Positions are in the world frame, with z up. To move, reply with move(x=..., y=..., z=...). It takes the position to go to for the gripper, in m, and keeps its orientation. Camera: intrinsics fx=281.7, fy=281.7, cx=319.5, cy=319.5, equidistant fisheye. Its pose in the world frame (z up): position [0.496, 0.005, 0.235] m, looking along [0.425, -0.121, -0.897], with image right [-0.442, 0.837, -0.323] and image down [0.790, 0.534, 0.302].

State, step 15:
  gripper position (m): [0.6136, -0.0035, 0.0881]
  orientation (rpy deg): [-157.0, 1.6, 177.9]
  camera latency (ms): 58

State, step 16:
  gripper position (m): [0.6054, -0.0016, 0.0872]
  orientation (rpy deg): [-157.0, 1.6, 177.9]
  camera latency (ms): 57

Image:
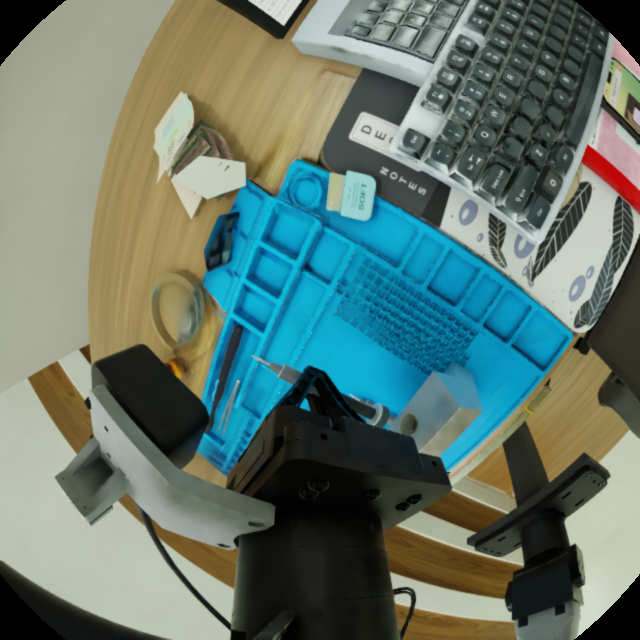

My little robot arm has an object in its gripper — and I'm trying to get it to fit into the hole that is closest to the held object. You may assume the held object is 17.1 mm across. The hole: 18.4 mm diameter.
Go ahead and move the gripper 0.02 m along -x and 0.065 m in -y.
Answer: move(x=0.5854, y=-0.0666, z=0.0872)
